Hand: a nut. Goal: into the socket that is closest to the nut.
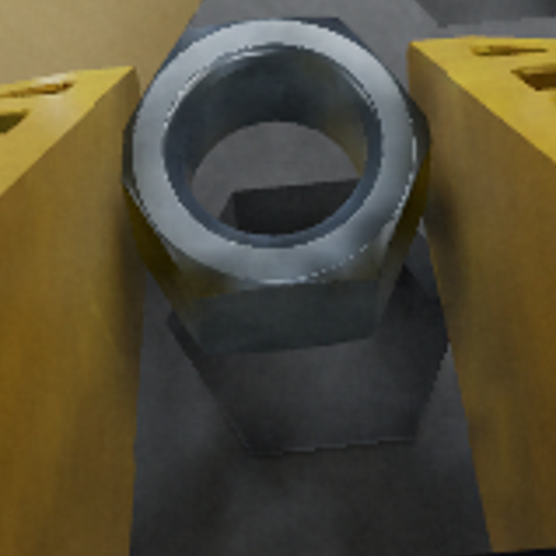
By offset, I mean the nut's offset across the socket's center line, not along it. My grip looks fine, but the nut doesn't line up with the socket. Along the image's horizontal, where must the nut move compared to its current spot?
To the right of it.

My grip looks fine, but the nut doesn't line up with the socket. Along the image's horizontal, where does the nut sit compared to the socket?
To the left of it.

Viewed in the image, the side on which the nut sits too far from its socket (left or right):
Left
